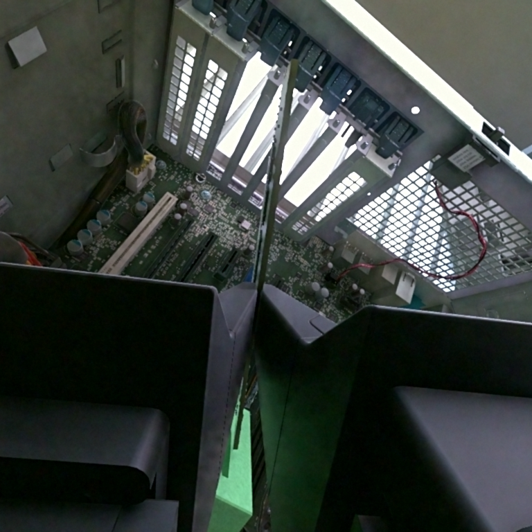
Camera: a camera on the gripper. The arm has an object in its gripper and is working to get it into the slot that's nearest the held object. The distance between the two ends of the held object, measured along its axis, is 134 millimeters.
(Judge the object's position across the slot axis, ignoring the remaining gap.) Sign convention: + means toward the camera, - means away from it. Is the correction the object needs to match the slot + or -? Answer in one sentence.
The correction is +.

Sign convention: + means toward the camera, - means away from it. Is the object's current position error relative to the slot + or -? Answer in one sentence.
The error is -.

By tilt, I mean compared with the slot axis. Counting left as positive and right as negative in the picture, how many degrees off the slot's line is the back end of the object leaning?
18°

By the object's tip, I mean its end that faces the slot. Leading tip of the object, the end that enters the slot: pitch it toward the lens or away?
Toward the lens

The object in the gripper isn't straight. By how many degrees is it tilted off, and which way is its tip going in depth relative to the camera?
26°, tip away from the camera
